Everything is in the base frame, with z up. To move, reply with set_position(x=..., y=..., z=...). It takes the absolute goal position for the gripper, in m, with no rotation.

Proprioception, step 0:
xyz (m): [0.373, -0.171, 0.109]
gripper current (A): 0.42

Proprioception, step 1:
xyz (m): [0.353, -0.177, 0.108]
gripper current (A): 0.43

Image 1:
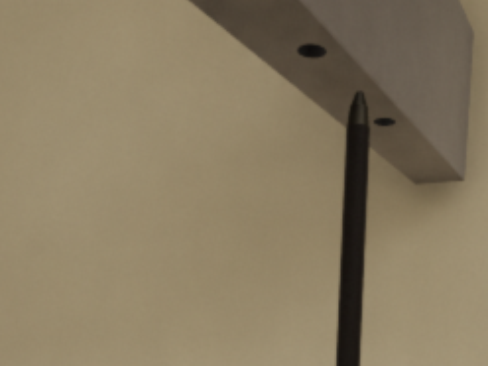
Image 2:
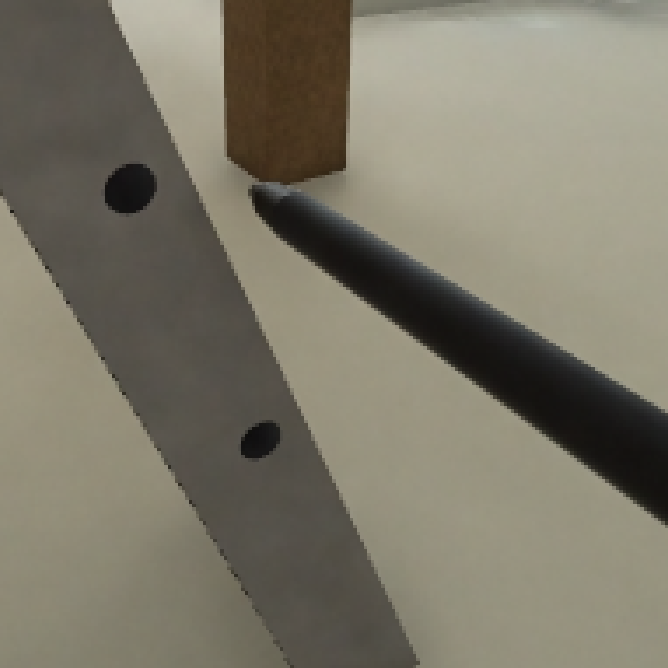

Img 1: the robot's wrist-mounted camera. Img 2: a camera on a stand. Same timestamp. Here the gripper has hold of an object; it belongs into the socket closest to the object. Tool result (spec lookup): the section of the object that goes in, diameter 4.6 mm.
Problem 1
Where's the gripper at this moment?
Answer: [0.353, -0.177, 0.108]

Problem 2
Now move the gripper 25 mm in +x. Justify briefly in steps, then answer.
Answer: Now at [0.353, -0.177, 0.108]
Move by [0.025, 0.000, 0.000]
x: 0.353 + 0.025 = 0.378
y: -0.177 + 0.000 = -0.177
z: 0.108 + 0.000 = 0.108
Final answer: set_position(x=0.378, y=-0.177, z=0.108)

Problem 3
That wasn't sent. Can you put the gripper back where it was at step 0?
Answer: set_position(x=0.373, y=-0.171, z=0.109)
